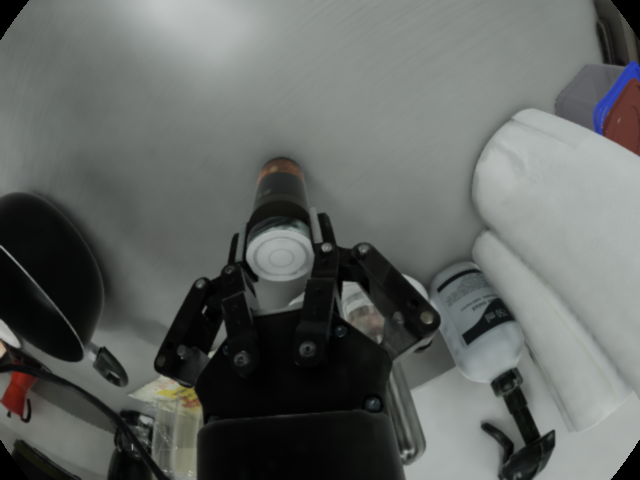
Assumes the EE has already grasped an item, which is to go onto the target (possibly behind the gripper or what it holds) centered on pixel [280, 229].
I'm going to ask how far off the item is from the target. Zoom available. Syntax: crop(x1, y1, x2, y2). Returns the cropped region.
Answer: crop(240, 180, 350, 290)
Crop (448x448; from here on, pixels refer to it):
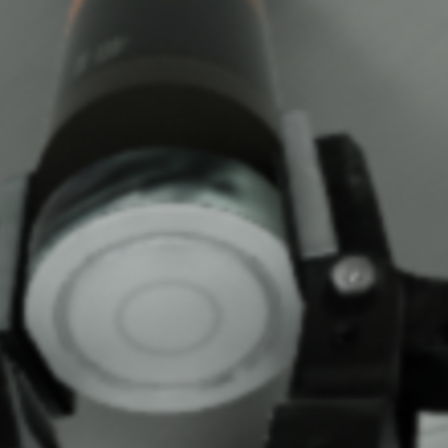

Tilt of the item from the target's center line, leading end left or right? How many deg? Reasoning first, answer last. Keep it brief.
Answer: Leading end at (165, 258)
10 mm back along its center line: (167, 305)
If it were straight, that would be at (165, 300)
The difference has a component of 2.6 px right
At about 7.07 px/mm, that's 2.6 / 7.07 = 0.4 mm
Its rear end leans asin(0.4 / 10) = 2° that way, so its leading end points left
So: 2° left

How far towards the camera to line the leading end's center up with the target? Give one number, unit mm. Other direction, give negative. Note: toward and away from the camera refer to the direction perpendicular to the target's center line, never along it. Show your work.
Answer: Leading end at (165, 258), target at (164, 201)
Gap along the axis ≈ 8.1 mm
Pushed straight on, it lands at (165, 227)
Its miss has a component of 25.9 px away from the camera
Scale that way ≈ 5.42 px/mm
Offset = 25.9 / 5.42 = 4.8 mm
So: 4.8

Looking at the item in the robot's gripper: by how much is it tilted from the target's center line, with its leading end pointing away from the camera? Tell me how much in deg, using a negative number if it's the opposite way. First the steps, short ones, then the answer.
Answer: If it were straight, the item would be seen about 36° from end-on
It's seen about 42° from end-on
Its rear end leans 42 - 36 = 6° away from the camera, so its leading end points towards the camera
So: -6

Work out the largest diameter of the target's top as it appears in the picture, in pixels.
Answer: 261

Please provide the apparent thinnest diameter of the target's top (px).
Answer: 219

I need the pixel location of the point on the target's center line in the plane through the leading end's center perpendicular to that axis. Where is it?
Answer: (164, 231)

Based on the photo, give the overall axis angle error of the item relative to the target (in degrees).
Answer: 6
